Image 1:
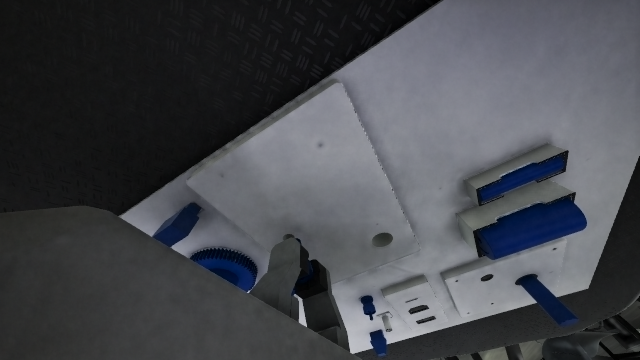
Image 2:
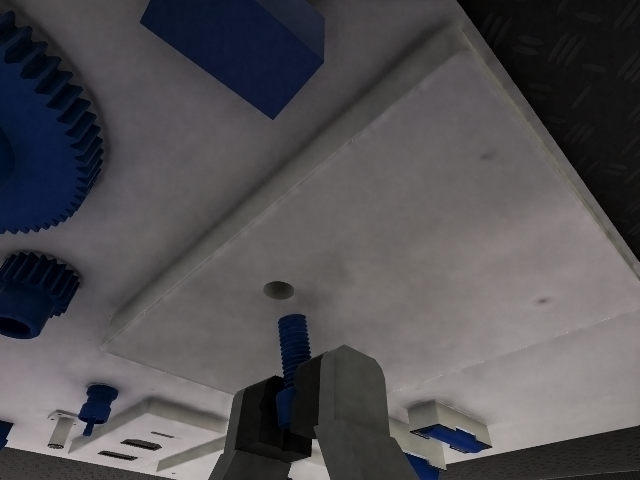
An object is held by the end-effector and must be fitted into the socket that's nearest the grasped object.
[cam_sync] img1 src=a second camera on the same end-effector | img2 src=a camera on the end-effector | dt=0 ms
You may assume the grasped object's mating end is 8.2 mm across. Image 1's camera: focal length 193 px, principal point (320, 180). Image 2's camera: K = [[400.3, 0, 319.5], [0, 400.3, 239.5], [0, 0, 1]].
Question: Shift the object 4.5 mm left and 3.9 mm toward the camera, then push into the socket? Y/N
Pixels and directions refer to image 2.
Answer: No. Swing the object's back end 10 deg left and 10 deg toward the camera, pivoting on its leading end. Then make that move, and guide it straight in.
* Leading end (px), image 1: (295, 242)
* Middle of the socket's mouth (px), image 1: (288, 238)
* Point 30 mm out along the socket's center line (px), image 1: (285, 276)
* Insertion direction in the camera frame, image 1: [-0.06, -0.54, 0.84]
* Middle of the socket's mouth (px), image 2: (278, 291)
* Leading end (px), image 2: (291, 318)
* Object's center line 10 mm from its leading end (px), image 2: (295, 353)
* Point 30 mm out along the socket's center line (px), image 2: (268, 394)
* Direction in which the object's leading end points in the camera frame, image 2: [-0.15, -0.84, 0.52]
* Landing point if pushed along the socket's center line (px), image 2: (293, 299)
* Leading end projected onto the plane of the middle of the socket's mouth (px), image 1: (295, 235)
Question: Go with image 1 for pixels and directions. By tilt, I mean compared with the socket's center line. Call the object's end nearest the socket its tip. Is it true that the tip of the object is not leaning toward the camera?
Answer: Yes
